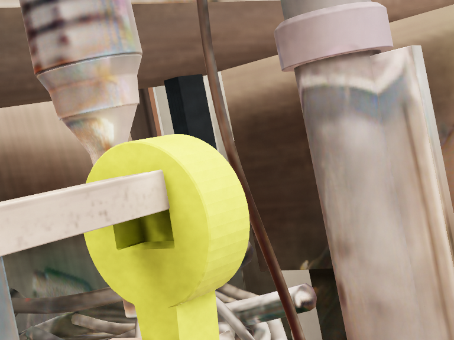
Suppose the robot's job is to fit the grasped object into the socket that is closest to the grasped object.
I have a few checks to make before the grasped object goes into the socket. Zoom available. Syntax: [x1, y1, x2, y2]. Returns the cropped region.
[0, 50, 250, 300]
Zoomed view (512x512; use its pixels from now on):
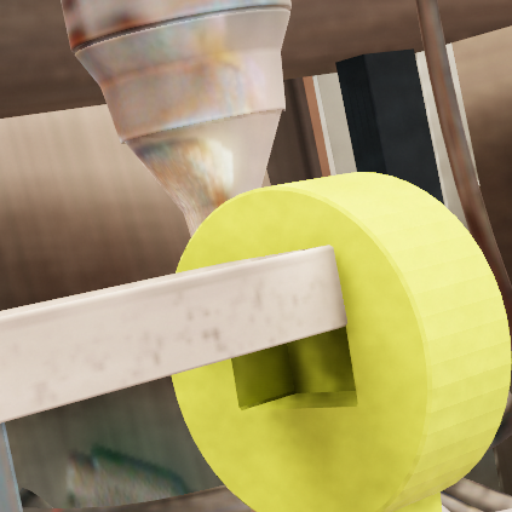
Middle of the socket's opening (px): (289, 362)
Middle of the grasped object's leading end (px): (285, 293)
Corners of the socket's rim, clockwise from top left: (224, 319), (343, 310), (358, 406), (239, 410)
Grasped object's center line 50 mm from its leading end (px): (85, 342)
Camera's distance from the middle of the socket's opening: 33.4 cm
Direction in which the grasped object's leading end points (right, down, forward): [0.58, -0.14, 0.81]
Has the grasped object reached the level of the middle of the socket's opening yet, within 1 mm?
Yes
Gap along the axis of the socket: 0 mm
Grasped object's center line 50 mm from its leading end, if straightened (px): (81, 342)
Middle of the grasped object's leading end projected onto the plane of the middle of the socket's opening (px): (286, 293)
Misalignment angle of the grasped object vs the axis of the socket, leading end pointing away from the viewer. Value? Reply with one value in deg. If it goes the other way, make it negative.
1
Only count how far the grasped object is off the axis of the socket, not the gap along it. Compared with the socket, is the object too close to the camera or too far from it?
Too close
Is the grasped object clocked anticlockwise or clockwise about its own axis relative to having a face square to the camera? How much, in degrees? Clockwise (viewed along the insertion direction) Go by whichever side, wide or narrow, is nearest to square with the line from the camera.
Clockwise, 4°
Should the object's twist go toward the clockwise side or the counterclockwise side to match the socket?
clockwise
